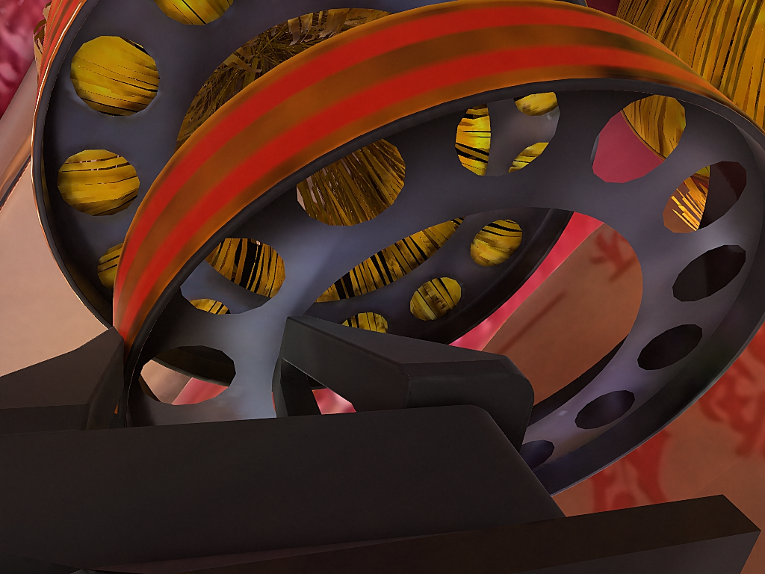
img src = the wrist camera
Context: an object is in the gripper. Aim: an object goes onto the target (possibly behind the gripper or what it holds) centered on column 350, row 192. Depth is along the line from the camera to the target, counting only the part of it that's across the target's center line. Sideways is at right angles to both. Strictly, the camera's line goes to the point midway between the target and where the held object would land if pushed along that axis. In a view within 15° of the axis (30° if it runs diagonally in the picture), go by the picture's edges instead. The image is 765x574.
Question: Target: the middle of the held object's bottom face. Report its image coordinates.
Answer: (435, 298)

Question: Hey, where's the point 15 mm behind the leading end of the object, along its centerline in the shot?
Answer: (453, 338)

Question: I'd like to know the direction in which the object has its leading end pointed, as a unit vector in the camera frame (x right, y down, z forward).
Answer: [-0.27, -0.70, 0.67]

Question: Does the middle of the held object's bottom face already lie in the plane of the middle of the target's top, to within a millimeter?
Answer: No

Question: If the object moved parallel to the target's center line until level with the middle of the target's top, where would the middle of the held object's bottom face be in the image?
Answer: (395, 231)

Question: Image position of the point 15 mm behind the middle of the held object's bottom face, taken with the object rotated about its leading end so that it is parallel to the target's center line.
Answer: (456, 334)

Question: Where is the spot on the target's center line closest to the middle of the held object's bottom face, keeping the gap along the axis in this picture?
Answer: (387, 259)

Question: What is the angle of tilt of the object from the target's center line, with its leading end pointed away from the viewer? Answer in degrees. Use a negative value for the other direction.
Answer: -4

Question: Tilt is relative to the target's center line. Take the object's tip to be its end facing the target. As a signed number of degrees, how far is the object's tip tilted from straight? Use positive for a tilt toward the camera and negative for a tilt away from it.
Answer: +4°

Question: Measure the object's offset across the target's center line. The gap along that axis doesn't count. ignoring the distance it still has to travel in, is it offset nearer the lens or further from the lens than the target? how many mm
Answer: further from the lens, 21 mm

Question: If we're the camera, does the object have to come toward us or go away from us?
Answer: toward us

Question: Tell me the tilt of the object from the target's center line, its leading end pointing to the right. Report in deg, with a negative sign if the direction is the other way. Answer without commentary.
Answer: 5

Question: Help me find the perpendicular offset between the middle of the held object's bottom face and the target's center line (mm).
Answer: 22 mm

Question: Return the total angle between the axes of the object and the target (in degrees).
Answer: 6 degrees
